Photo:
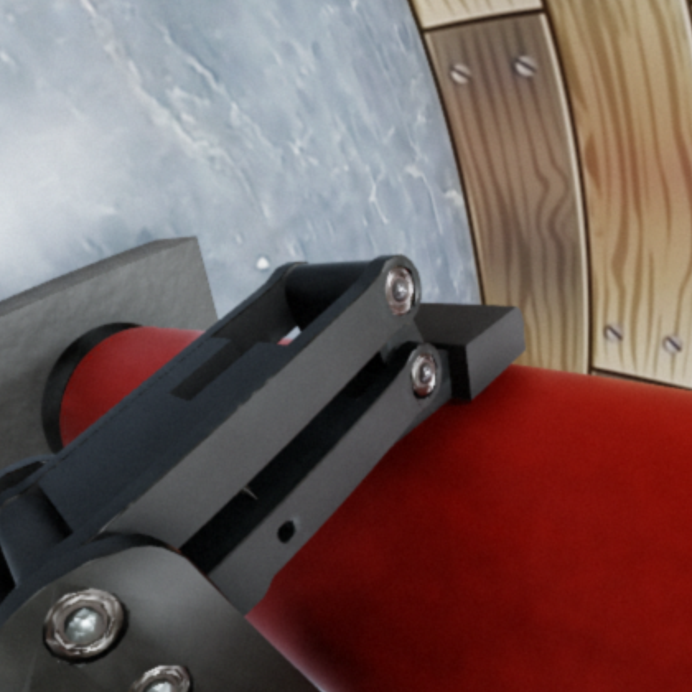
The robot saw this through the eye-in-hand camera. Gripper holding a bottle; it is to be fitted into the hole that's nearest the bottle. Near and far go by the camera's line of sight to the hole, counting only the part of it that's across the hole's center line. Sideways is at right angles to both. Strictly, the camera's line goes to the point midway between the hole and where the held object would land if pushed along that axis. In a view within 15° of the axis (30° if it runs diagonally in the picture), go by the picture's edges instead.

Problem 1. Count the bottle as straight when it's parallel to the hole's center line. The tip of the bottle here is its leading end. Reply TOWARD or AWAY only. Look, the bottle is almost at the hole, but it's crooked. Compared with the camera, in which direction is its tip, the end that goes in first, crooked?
AWAY
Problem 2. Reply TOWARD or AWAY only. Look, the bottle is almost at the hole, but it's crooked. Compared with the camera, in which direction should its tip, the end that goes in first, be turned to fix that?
TOWARD
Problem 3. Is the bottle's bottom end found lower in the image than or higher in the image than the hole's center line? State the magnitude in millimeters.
Higher, 0.3 mm
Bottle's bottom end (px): (143, 415)
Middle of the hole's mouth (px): (119, 405)
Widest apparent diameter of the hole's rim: 164 px
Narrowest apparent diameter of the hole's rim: 141 px
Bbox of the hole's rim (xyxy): [41, 322, 186, 483]
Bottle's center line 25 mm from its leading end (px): (174, 429)
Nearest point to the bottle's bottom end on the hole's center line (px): (144, 416)
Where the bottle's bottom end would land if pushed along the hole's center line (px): (117, 403)
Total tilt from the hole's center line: 7°
